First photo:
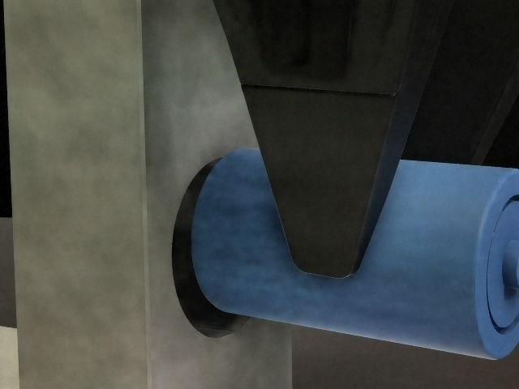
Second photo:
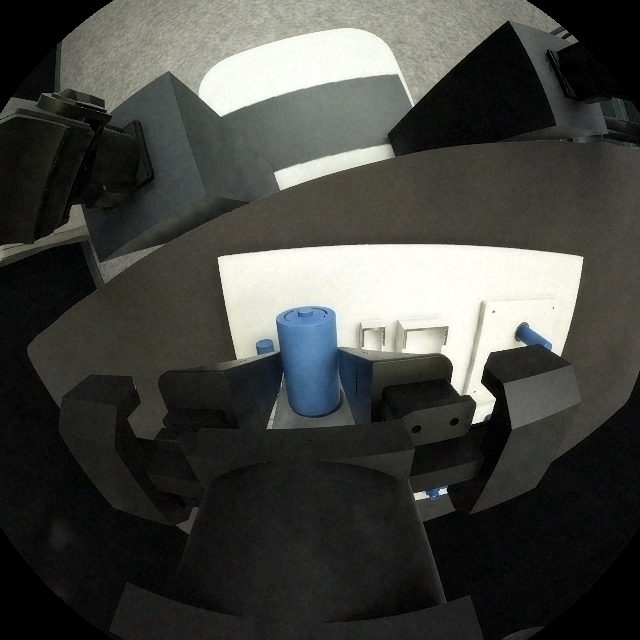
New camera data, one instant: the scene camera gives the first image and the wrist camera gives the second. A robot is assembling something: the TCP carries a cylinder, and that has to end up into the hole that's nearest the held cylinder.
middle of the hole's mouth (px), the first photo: (225, 247)
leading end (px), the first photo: (236, 229)
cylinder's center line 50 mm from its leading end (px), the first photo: (468, 259)
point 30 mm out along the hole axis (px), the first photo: (357, 257)
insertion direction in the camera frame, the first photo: [-0.85, -0.04, 0.53]
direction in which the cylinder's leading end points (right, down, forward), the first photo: [-0.84, -0.09, 0.54]
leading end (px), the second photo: (314, 400)
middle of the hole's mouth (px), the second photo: (316, 398)
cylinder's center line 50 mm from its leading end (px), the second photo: (306, 328)
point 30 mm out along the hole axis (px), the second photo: (311, 360)
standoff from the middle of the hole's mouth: 1.9 mm
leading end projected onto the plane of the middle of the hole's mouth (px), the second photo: (314, 402)
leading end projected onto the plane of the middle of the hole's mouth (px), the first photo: (228, 229)
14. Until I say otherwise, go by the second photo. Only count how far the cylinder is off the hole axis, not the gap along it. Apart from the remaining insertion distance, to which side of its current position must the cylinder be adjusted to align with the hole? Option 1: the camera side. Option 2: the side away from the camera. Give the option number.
2
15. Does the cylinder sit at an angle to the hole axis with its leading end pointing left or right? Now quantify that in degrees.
left, 1°
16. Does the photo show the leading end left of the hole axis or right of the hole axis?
left
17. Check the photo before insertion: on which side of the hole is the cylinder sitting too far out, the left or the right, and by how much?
The left, 1.7 mm
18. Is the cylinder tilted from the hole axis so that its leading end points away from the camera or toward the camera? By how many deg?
toward, 3°
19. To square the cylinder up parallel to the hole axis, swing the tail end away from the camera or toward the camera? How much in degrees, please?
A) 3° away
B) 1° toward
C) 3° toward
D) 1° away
C
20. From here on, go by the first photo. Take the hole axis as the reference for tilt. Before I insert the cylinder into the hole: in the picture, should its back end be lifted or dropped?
Lifted
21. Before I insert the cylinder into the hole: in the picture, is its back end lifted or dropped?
Dropped
